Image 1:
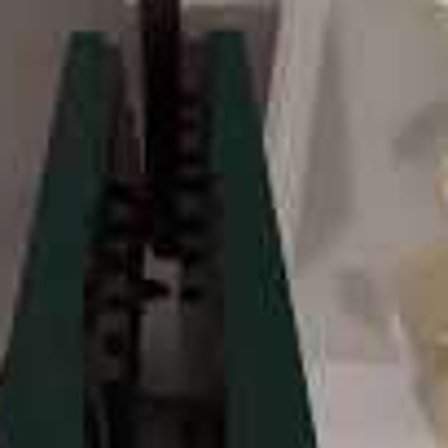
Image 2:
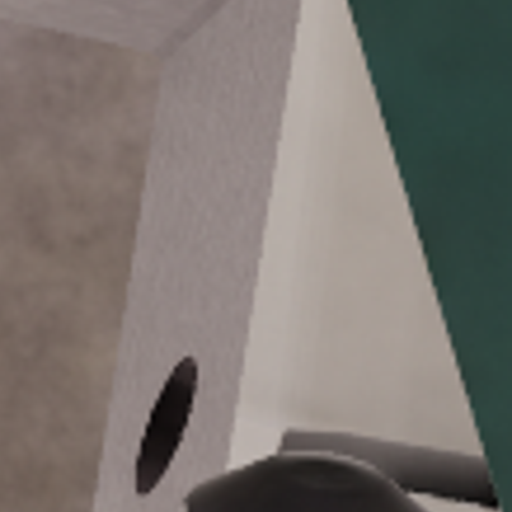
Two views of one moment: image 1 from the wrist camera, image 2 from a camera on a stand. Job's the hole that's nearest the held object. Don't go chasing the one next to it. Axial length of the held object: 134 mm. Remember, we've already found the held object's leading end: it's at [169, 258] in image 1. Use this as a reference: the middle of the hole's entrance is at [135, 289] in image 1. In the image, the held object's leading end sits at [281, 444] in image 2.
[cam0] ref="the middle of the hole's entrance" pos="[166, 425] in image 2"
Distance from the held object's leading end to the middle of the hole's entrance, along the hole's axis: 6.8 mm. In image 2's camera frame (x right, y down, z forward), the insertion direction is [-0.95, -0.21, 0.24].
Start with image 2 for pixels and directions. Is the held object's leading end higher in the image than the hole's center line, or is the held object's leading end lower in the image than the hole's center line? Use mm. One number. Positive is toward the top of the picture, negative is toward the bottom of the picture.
0.4
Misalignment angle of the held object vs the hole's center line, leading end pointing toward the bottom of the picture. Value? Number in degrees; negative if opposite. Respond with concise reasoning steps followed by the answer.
Leading end at [281, 444]
10 mm back along its center line: [482, 482]
If it were straight, that would be at [478, 490]
The difference has a component of 9.0 px toward the top of the picture
At about 20.63 px/mm, that's 9.0 / 20.63 = 0.4 mm
Its back end leans asin(0.4 / 10) = 2° that way, so its leading end points toward the bottom of the picture
Answer: 2
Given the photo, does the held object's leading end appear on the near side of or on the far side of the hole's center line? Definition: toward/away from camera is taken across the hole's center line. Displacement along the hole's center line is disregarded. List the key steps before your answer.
Image 2: leading end at [281, 444], hole at [166, 425]
Image 1: leading end at [169, 258], hole at [135, 289]
Let g be the gap along the axis, d the offset away from image 2's camera, and s the offset downward in image 2
s ≈ -0.4 mm
In image 2 it looks 5.6 mm out along the axis: 0.98 g + 0.21 d = 5.6
In image 1 it looks 4.2 mm across the axis (right is positive): -0.93 d + 0.37 s = 4.2
Solving: g = 6.7 mm, d = -4.7 mm
Answer: Near side
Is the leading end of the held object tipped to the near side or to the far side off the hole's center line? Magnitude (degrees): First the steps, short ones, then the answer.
If it were straight, the held object would be seen about 79° from end-on
It's seen about 85° from end-on
Its back end leans 85 - 79 = 6° to the far side, so its leading end points to the near side
Answer: 6° to the near side
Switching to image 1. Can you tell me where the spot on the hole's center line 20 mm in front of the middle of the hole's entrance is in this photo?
[146, 162]
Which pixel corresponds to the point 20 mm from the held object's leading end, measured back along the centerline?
[164, 125]
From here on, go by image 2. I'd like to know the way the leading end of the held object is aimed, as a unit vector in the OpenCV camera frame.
[-0.97, -0.18, 0.13]
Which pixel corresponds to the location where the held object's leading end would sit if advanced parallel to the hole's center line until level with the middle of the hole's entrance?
[148, 412]
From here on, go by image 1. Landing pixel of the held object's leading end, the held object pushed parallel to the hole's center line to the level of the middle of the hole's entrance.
[164, 299]
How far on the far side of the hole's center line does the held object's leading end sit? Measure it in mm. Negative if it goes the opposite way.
-2.0
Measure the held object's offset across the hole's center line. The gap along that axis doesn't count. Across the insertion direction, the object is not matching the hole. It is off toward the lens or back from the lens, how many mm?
Toward the lens, 2.0 mm.
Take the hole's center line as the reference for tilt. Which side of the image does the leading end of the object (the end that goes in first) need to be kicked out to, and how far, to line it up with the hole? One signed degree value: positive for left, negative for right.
7°
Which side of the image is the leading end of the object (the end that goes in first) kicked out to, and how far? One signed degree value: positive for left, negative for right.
-7°
